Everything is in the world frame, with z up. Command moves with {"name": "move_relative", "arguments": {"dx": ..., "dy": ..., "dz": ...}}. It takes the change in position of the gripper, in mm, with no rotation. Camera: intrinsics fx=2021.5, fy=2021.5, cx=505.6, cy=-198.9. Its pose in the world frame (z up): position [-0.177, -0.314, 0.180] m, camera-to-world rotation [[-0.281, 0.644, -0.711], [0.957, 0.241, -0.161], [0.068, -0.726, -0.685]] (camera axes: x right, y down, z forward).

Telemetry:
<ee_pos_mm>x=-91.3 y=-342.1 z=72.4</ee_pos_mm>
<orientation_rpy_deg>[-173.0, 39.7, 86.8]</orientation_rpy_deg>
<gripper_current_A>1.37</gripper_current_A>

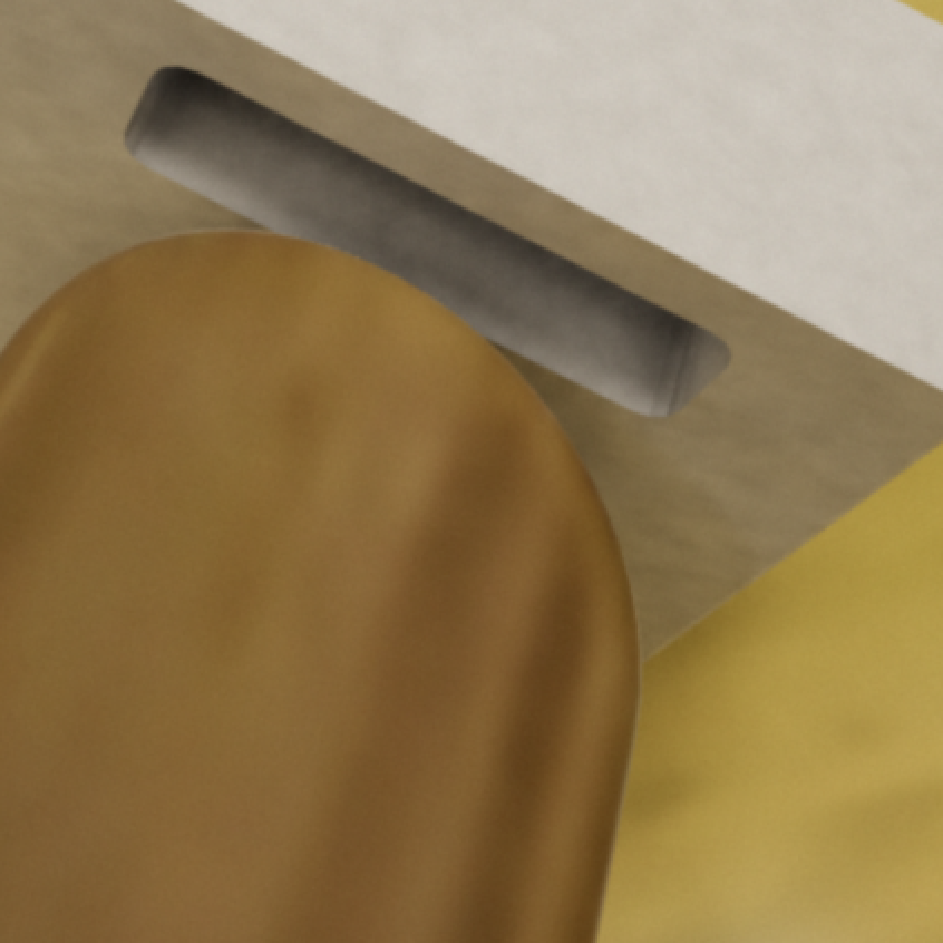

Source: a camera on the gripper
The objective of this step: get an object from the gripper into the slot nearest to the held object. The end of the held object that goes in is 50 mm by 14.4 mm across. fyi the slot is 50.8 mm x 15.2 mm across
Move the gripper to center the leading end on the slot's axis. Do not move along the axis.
{"name": "move_relative", "arguments": {"dx": 0.0, "dy": 0.3, "dz": 1.9}}
